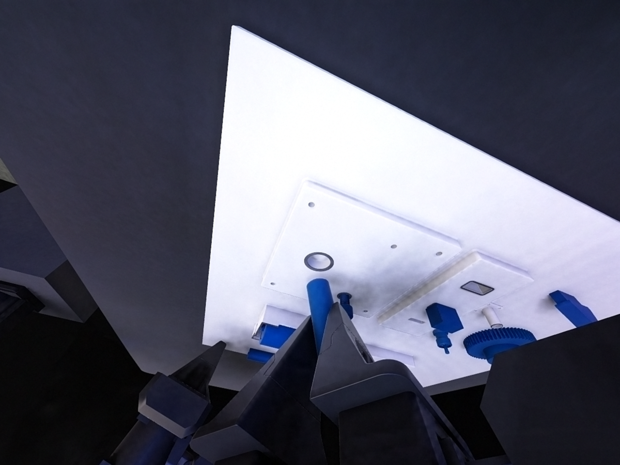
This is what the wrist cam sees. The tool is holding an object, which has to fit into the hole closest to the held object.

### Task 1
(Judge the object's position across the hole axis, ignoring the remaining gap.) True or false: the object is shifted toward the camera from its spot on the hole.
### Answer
False

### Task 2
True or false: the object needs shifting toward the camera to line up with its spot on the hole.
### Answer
True

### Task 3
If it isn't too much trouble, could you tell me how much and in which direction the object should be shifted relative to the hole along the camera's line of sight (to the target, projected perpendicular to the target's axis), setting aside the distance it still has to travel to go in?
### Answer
7.2 mm toward the camera

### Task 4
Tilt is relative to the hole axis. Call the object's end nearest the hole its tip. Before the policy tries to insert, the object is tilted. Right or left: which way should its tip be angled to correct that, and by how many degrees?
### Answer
Right, 14 degrees
